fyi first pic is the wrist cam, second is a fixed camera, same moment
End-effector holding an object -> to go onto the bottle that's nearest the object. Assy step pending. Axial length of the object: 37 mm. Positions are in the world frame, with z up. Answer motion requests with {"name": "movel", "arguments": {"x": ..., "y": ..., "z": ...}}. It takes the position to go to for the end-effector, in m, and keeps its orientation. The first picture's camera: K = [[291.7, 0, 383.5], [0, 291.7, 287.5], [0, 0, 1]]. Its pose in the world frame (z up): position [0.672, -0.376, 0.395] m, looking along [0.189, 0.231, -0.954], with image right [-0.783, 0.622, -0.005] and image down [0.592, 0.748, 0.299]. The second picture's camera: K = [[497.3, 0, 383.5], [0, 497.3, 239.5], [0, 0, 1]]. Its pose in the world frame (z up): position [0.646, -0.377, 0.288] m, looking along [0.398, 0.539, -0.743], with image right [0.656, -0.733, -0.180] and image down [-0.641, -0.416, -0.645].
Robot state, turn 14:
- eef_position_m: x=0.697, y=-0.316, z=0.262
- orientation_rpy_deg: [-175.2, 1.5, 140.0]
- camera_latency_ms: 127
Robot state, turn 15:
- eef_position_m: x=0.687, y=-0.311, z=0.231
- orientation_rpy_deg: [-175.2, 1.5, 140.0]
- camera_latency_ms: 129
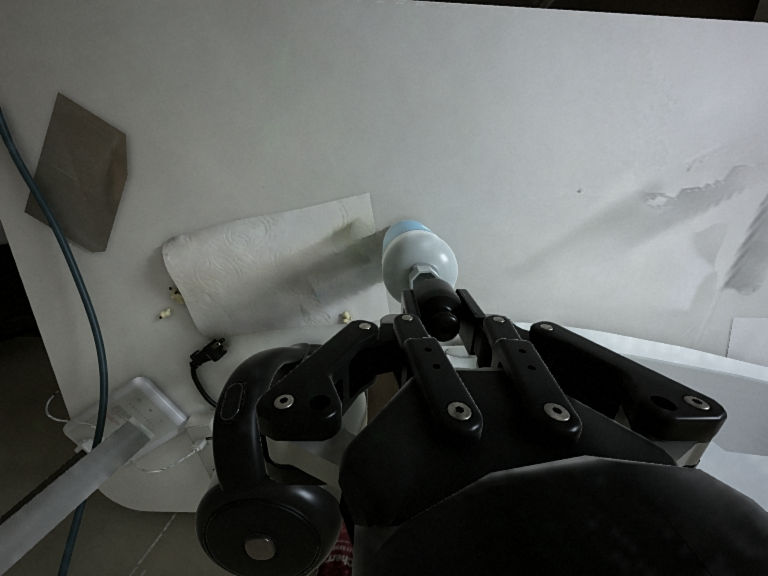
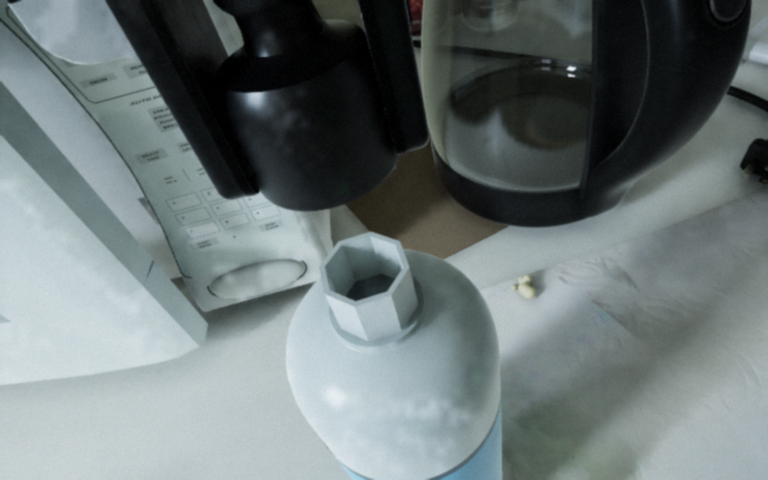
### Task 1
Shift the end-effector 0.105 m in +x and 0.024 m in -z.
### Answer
{"name": "movel", "arguments": {"x": 0.792, "y": -0.311, "z": 0.207}}

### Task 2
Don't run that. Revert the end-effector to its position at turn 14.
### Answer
{"name": "movel", "arguments": {"x": 0.697, "y": -0.316, "z": 0.262}}
